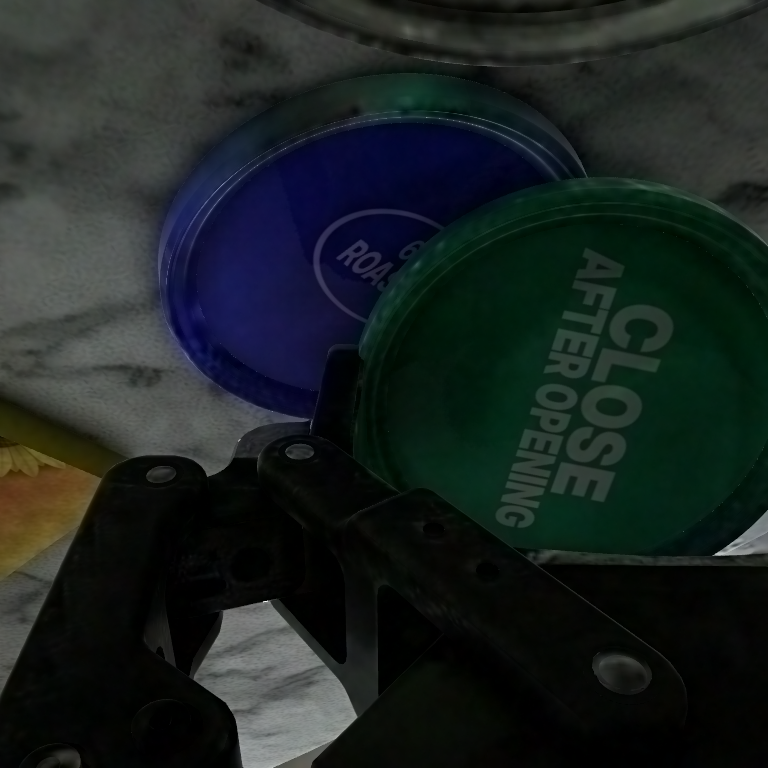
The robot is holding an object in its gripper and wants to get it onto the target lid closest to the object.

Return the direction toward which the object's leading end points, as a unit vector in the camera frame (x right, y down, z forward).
[0.03, -0.48, 0.88]

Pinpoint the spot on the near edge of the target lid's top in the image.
(313, 120)

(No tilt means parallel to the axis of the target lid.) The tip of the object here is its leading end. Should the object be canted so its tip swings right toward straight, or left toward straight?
Left

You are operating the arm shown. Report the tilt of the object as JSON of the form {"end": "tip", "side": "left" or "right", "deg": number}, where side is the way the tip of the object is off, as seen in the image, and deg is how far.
{"end": "tip", "side": "right", "deg": 3.5}

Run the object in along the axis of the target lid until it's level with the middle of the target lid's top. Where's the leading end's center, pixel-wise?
(542, 309)

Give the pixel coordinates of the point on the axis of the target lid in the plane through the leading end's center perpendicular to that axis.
(410, 391)

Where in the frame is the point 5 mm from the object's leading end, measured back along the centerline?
(581, 414)

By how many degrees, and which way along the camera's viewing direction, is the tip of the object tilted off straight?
25.6° away from the camera

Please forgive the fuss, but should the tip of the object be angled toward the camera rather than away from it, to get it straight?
Yes

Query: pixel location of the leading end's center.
(577, 400)

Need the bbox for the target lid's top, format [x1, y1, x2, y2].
[160, 104, 601, 423]

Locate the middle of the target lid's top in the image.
(387, 294)

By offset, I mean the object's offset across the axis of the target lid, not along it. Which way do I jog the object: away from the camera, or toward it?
toward

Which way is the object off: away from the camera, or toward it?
away

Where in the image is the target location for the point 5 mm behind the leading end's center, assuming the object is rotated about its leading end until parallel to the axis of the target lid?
(585, 421)

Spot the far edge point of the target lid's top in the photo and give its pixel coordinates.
(436, 410)
